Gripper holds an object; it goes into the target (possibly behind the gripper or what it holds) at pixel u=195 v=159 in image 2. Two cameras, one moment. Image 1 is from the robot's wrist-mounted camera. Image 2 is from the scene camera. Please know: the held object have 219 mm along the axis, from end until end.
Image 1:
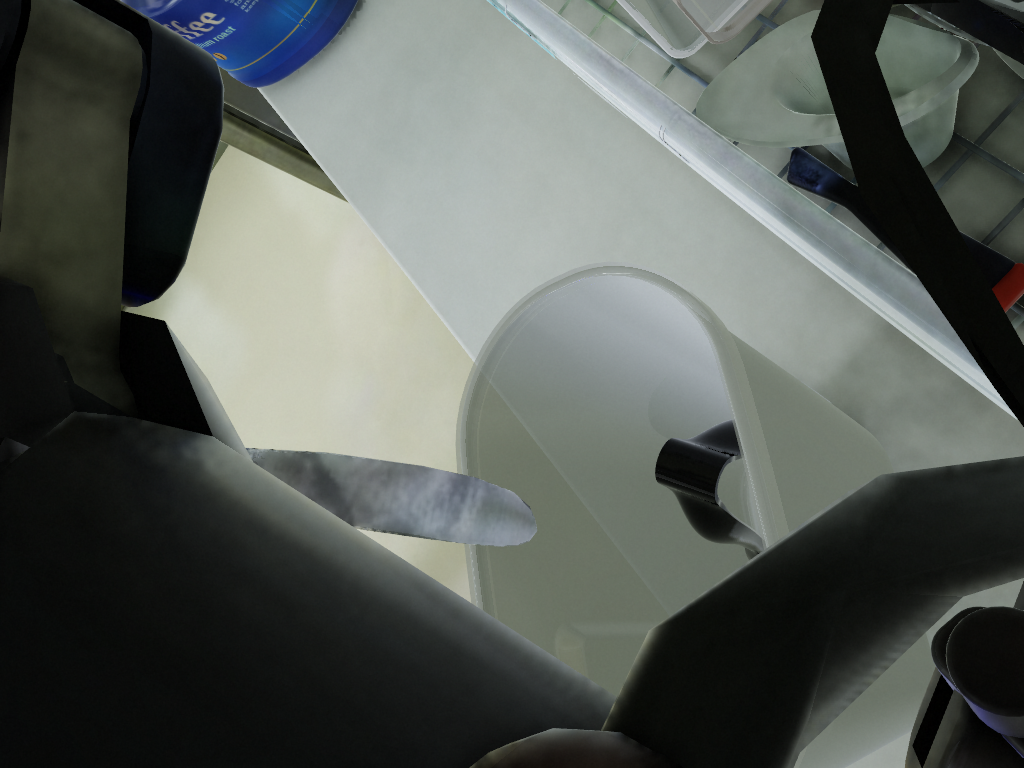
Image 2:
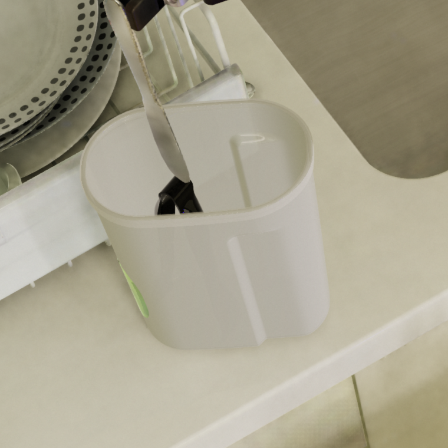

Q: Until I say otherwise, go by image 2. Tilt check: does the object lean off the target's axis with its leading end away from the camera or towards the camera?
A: away
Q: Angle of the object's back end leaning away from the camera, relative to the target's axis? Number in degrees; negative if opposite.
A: -4
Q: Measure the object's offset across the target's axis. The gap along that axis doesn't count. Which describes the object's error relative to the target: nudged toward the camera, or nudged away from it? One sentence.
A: It's nudged toward the camera.
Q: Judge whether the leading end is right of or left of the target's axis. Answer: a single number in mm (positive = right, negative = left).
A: -11.8
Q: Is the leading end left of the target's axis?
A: yes
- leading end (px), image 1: (535, 529)
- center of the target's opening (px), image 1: (602, 535)
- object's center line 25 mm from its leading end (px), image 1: (477, 520)
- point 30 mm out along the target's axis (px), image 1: (542, 526)
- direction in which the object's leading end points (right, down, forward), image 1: [0.66, 0.21, 0.72]
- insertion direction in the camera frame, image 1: [0.60, 0.21, 0.77]
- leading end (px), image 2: (185, 181)
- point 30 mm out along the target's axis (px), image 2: (188, 133)
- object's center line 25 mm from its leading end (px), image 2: (177, 163)
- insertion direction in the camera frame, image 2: [0.12, 0.54, 0.84]
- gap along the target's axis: 2.3 mm
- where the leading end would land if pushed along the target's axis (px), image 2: (185, 183)
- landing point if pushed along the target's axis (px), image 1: (539, 530)
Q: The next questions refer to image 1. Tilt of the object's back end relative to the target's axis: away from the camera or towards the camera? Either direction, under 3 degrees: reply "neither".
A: away
